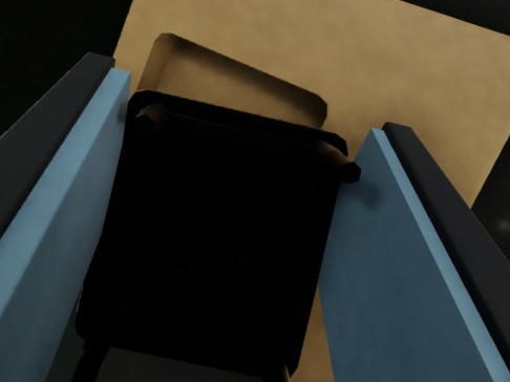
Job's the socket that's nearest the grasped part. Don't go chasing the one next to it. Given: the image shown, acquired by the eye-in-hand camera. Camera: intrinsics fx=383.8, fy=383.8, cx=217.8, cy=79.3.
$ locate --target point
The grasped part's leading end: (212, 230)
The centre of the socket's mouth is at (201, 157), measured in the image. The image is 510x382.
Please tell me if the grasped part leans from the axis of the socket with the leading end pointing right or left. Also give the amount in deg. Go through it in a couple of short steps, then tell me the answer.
Leading end at (212, 230)
10 mm back along its center line: (214, 256)
If it were straight, that would be at (190, 255)
The difference has a component of 23.0 px right
At about 6.17 px/mm, that's 23.0 / 6.17 = 3.7 mm
Its tail end leans asin(3.7 / 10) = 22° that way, so its leading end points left
Answer: 22° left
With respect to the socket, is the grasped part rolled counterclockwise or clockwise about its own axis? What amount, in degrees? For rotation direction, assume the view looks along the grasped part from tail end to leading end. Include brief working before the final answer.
Across its leading end, its midline runs from (102, 205) to (320, 254)
Matched to the socket, that would run from (108, 187) to (314, 271)
So it's rolled about 9° counterclockwise
Answer: 9° counterclockwise
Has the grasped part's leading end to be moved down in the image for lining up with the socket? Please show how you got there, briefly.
Leading end at (212, 230), socket at (201, 157)
Gap along the axis ≈ 17.0 mm
Pushed straight in, it lands at (239, 200)
Its miss has a component of 39.8 px down in the image
Scale that way ≈ 4.45 px/mm
Offset = 39.8 / 4.45 = 8.9 mm
Answer: No
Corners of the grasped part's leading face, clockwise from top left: (132, 83), (348, 135), (291, 374), (72, 328)
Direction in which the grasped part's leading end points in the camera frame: [-0.04, 0.00, 1.00]
